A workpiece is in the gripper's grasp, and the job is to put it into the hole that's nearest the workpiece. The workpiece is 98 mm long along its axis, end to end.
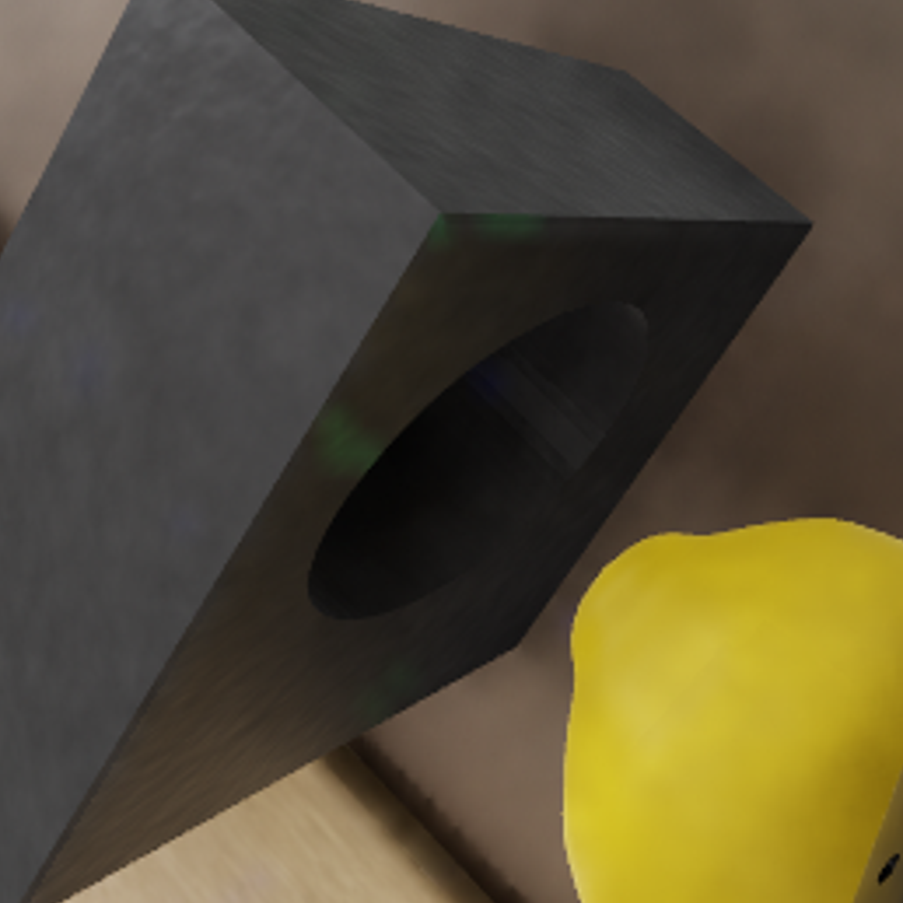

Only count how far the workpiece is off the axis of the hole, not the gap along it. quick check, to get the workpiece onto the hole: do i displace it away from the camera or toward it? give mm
away from the camera, 24.3 mm

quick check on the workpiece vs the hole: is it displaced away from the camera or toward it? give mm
toward the camera, 24.3 mm

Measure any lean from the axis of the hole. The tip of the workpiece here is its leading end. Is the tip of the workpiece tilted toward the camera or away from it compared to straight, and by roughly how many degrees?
Toward the camera, 10.1°

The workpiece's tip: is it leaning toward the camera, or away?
toward
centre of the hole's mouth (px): [497, 463]
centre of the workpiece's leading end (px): [604, 567]
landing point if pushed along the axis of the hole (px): [457, 417]
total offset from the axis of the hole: 24.3 mm
